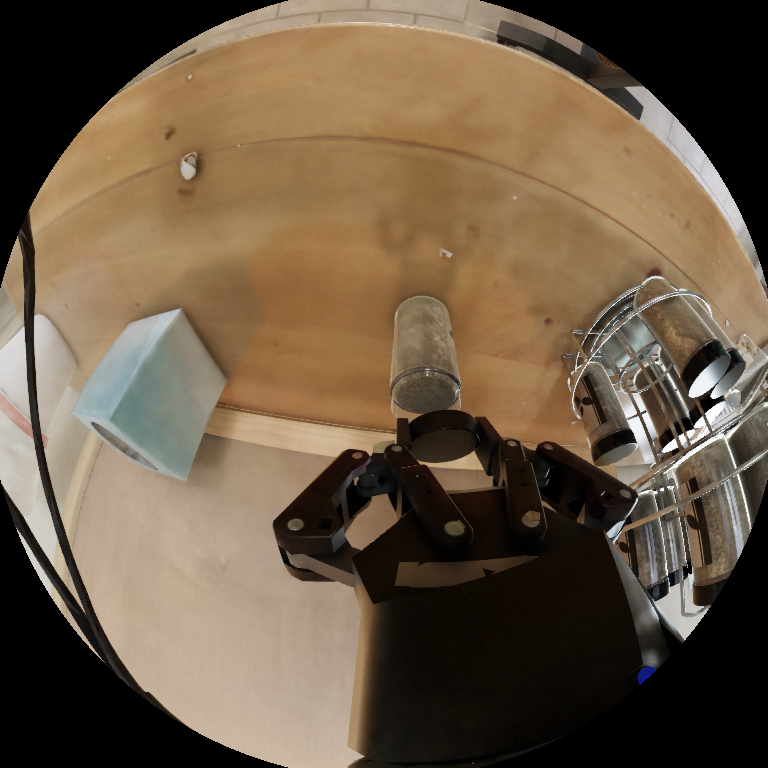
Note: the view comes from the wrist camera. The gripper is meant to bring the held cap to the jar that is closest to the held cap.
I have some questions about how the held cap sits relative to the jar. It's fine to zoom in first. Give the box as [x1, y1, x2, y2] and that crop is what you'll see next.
[330, 350, 490, 510]
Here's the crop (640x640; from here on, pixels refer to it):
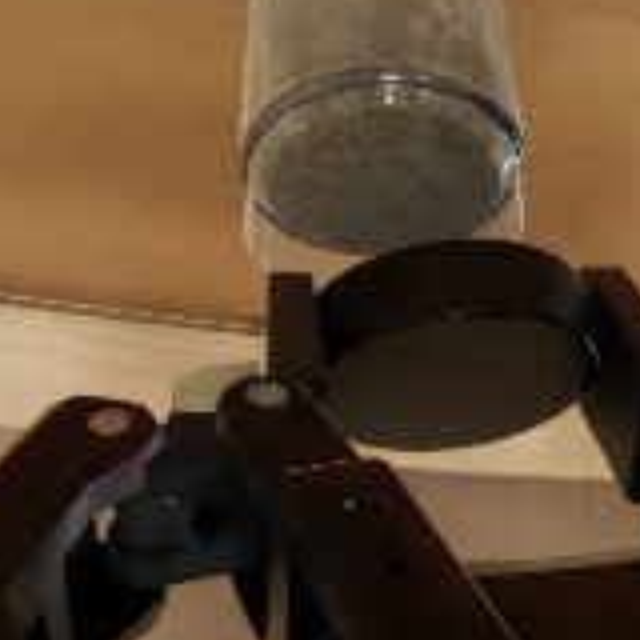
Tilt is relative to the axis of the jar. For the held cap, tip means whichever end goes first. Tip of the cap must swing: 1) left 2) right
2
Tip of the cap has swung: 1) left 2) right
1
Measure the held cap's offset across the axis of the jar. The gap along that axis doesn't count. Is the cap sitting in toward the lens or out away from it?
out
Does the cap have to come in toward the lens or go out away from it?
in
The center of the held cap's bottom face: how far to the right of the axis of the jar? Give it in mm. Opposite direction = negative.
8.3
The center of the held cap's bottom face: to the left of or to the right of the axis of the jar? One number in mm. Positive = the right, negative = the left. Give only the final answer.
8.3
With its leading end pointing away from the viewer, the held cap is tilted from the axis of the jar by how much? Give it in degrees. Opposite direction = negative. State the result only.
0.3
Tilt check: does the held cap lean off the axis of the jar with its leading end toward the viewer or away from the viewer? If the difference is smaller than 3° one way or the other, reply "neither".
neither
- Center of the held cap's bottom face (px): (444, 320)
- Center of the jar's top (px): (384, 236)
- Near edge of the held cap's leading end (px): (444, 238)
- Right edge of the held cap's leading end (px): (585, 304)
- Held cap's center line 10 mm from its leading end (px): (451, 377)
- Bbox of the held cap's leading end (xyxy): [300, 236, 585, 388]
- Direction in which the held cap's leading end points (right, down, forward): [0.00, -0.76, 0.66]
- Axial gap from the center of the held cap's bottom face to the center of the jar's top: 3.5 mm
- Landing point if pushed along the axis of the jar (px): (443, 301)
